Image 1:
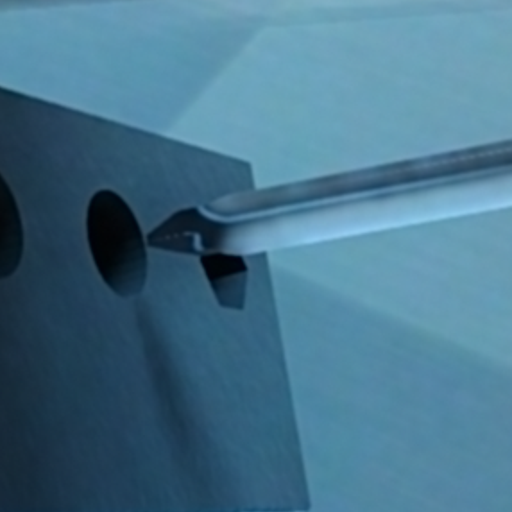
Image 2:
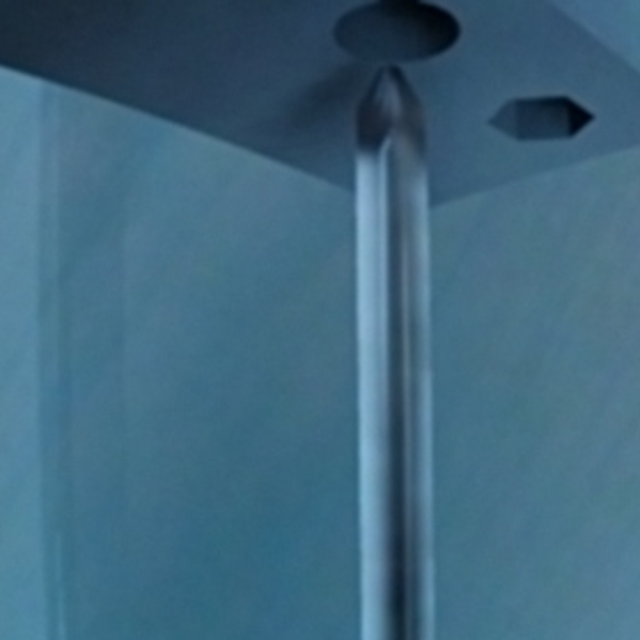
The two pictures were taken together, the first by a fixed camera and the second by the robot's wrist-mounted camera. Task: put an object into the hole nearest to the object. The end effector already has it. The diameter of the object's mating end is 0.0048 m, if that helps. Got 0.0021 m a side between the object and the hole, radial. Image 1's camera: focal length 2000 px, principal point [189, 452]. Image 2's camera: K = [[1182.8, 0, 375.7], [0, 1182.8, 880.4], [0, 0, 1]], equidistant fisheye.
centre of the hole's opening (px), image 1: [117, 244]
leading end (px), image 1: [148, 241]
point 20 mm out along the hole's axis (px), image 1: [337, 180]
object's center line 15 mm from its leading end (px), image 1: [321, 208]
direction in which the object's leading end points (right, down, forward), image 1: [-0.90, 0.13, 0.42]
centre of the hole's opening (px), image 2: [396, 32]
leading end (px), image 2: [390, 66]
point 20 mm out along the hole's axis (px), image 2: [405, 272]
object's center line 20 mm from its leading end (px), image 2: [394, 320]
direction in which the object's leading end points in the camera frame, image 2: [-0.01, -0.97, -0.23]
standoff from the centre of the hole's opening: 3.0 mm
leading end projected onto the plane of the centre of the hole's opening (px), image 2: [388, 33]
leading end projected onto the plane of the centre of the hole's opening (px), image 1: [117, 250]

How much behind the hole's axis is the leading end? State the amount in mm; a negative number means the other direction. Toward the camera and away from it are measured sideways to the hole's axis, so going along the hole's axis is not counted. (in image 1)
-0.3

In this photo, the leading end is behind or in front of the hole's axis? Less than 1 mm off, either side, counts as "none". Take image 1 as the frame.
none

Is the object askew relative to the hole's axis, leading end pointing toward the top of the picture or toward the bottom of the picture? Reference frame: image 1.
up

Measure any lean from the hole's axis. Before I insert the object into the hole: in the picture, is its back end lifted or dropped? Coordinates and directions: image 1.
Dropped

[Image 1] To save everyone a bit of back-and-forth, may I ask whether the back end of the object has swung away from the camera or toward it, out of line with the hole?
Away

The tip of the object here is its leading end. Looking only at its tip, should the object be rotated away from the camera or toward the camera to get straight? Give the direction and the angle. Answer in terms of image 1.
Away from the camera, 2°
